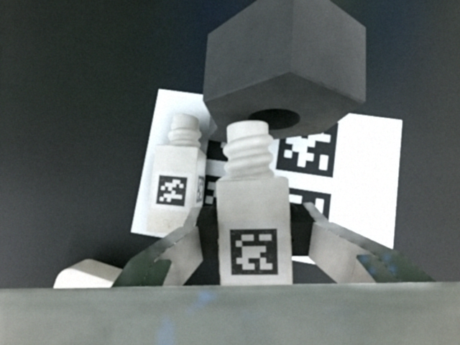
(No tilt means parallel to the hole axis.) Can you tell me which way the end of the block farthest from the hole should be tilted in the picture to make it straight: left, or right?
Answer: Left

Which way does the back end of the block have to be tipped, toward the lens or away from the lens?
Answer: Toward the lens

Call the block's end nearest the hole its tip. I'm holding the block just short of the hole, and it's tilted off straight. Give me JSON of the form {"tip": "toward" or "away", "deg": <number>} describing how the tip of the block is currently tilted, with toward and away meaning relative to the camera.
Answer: {"tip": "toward", "deg": 7}

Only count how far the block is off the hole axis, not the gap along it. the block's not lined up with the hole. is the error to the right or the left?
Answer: to the left

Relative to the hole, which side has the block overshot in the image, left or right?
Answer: Left

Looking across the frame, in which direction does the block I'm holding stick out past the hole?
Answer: To the left.

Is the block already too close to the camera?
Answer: Yes
